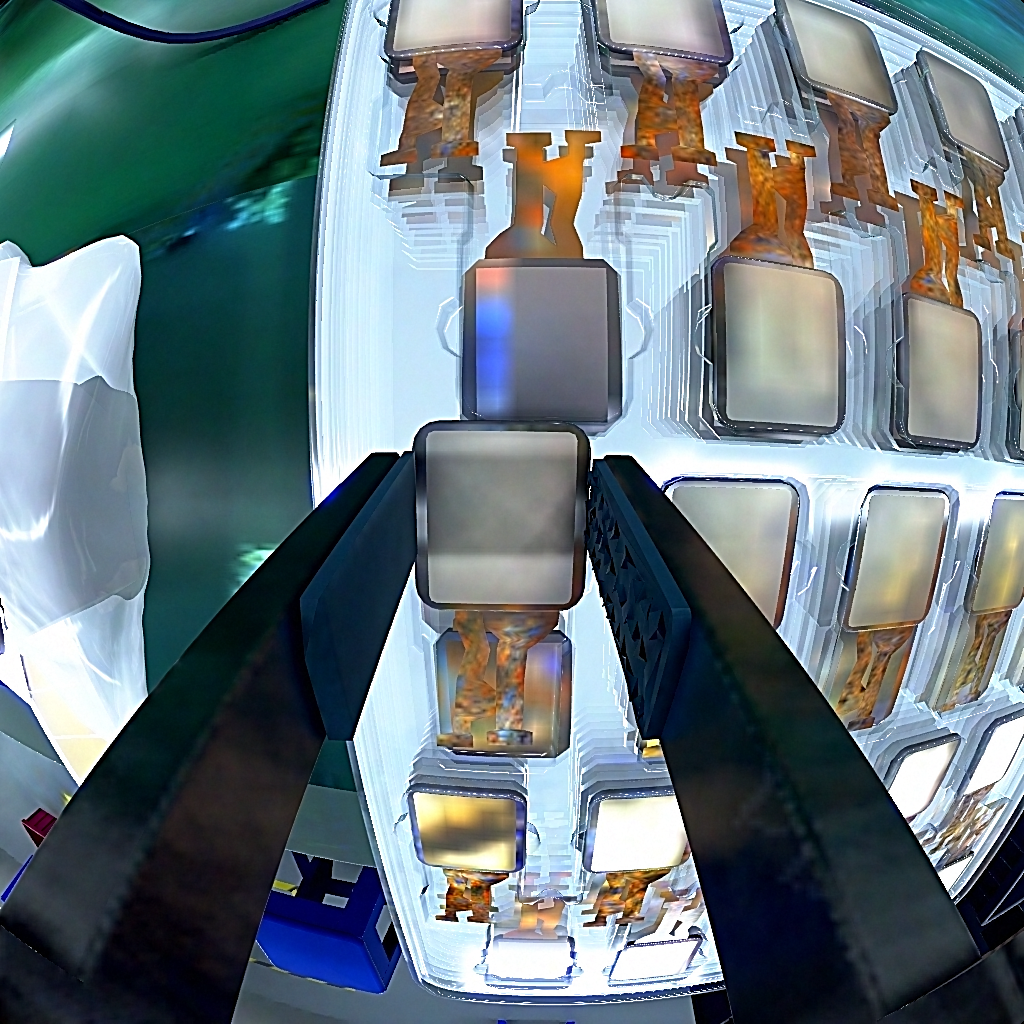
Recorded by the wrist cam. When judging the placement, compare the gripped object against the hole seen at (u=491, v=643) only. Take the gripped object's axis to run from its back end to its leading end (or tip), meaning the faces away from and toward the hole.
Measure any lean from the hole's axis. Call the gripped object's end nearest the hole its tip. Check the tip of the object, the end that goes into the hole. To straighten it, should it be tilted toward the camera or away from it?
Toward the camera

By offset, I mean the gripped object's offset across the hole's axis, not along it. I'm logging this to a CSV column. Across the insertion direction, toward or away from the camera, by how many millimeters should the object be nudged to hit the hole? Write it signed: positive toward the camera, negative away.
-29

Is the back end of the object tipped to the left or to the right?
right
